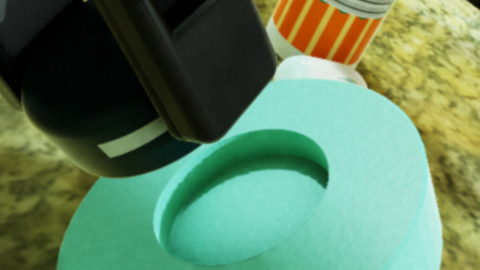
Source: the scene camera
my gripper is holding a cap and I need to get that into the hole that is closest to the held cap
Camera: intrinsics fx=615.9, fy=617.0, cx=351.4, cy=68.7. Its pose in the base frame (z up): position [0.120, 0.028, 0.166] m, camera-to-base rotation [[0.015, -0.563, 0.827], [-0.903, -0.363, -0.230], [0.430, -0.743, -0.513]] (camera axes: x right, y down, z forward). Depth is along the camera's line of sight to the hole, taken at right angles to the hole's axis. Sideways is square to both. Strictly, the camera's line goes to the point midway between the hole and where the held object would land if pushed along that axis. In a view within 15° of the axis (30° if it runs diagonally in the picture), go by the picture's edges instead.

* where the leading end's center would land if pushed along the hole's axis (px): [225, 213]
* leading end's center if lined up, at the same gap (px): [183, 66]
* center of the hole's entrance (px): [241, 189]
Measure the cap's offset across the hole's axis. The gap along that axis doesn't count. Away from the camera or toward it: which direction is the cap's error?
Toward the camera.
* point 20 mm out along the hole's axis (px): [210, 123]
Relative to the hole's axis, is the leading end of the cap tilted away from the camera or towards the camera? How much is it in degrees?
7.5 degrees away
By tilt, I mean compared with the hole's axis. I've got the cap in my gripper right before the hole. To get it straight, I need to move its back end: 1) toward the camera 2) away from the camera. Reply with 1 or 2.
2
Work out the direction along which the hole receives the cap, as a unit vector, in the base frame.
[0.00, -0.63, -0.78]
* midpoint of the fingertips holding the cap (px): [146, 99]
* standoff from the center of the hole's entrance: 35.1 mm
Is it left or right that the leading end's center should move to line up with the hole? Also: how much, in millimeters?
5.3 mm right
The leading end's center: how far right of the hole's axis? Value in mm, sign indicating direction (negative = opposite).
-5.3
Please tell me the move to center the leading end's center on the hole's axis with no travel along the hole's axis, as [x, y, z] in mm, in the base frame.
[6.8, -1.9, 1.5]
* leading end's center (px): [162, 88]
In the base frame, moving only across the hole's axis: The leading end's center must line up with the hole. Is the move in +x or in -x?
+x
